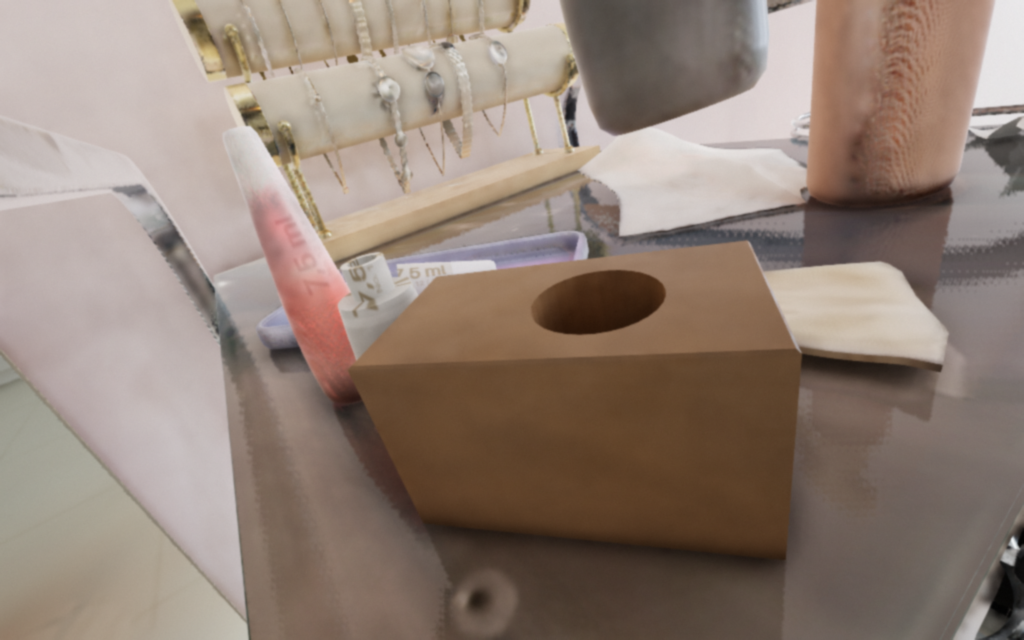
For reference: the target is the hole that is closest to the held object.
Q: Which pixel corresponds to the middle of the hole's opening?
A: [595, 298]
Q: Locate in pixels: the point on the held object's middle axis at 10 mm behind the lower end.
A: [663, 30]
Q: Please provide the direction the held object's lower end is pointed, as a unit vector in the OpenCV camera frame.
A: [0.33, 0.87, 0.35]
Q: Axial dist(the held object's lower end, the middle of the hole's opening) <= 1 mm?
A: no
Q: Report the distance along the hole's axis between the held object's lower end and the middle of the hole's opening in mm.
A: 28.4 mm
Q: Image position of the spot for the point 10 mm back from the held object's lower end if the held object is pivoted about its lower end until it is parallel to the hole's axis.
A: [674, 26]
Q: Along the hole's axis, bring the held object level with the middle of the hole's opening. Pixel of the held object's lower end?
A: [689, 297]
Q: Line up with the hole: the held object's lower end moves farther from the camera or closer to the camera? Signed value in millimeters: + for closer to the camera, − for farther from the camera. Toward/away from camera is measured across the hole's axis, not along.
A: -3.8
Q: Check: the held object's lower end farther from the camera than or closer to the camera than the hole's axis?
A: closer
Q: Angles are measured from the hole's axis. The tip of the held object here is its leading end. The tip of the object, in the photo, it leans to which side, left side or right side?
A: right
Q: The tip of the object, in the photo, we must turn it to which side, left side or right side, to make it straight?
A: left
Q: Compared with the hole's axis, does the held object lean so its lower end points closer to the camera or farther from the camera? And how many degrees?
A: closer, 4°
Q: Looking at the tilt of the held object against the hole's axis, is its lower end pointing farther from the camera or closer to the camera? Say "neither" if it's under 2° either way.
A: closer
